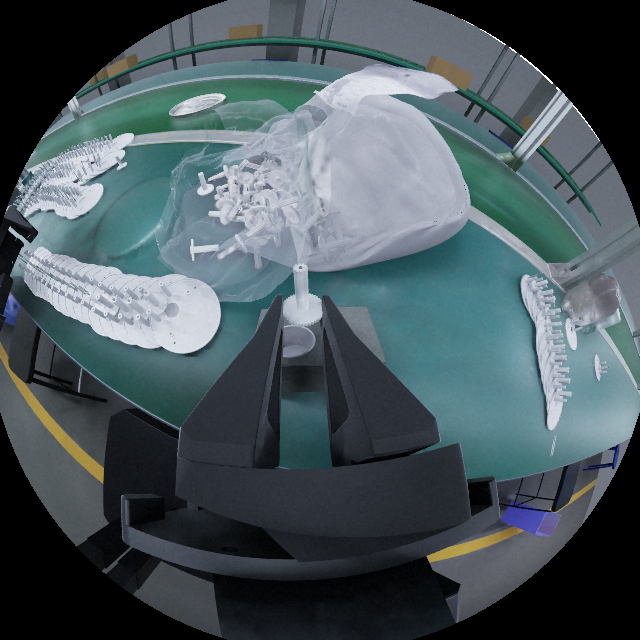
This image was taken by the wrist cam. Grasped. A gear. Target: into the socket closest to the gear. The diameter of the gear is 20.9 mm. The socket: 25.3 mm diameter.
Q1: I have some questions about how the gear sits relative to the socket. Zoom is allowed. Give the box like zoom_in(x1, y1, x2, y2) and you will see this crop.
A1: zoom_in(220, 210, 390, 380)
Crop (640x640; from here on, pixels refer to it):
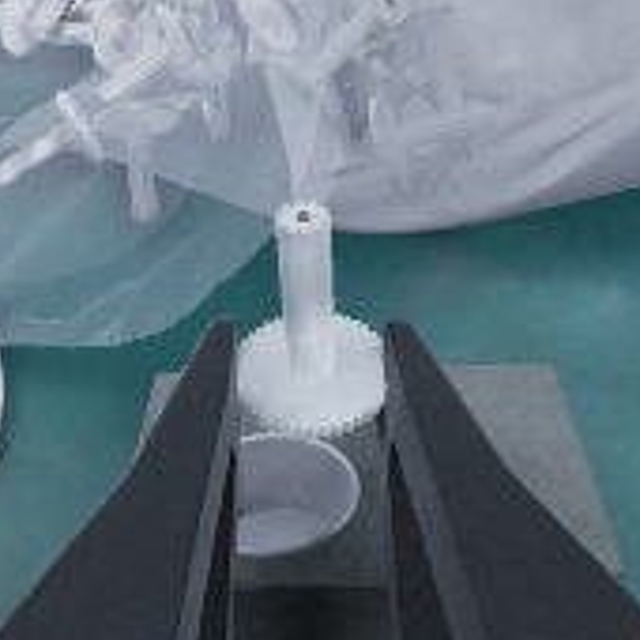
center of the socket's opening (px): [269, 489]
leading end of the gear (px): [312, 382]
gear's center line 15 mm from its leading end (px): [307, 299]
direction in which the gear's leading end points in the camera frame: [-0.02, 0.63, 0.78]
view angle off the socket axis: 47.5 deg
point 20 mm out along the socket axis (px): [260, 383]
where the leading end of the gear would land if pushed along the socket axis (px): [318, 513]
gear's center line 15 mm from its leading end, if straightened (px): [308, 282]

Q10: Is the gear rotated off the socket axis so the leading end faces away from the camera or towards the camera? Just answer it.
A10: away

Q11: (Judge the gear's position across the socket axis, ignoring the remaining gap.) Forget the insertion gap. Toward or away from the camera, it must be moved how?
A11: Away from the camera

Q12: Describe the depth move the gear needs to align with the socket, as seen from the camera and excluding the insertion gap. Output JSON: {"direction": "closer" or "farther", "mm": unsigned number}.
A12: {"direction": "farther", "mm": 6.0}

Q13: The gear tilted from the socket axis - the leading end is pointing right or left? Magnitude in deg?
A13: 1.1 deg right
